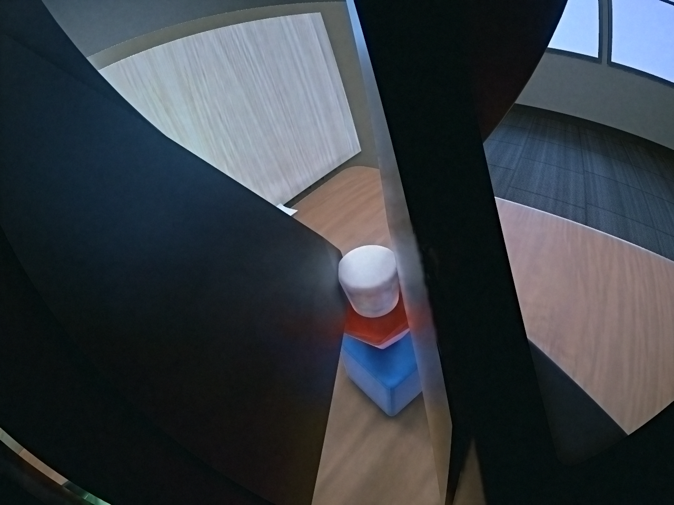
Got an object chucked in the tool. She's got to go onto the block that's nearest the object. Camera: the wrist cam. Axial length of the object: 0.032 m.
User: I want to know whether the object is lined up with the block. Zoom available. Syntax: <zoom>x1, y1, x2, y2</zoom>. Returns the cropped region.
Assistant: <zoom>280, 220, 520, 460</zoom>
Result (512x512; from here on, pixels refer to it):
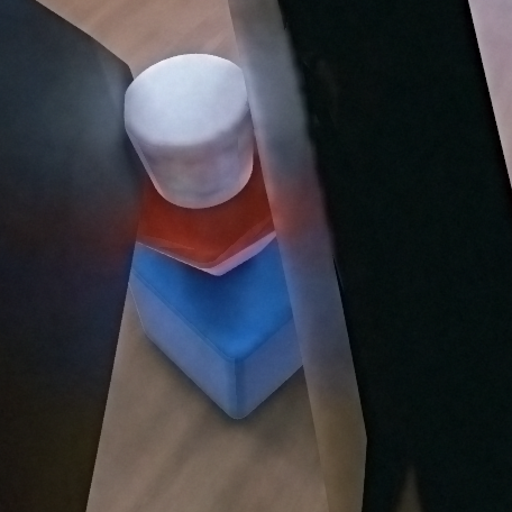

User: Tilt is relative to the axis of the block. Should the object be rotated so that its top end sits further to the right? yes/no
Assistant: yes
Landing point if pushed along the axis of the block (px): (218, 239)

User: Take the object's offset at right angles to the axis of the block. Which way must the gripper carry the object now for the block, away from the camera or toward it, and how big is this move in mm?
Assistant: Toward the camera, 1.6 mm.

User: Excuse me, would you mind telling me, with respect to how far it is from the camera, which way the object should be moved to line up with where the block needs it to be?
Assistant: Nearer the camera
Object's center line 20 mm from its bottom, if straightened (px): (210, 154)
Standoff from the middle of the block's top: 1.2 mm

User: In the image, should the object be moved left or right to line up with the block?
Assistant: Right

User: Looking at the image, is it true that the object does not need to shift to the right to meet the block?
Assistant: No
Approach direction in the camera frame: [0.17, 0.75, 0.64]
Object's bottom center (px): (218, 235)
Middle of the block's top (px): (242, 245)
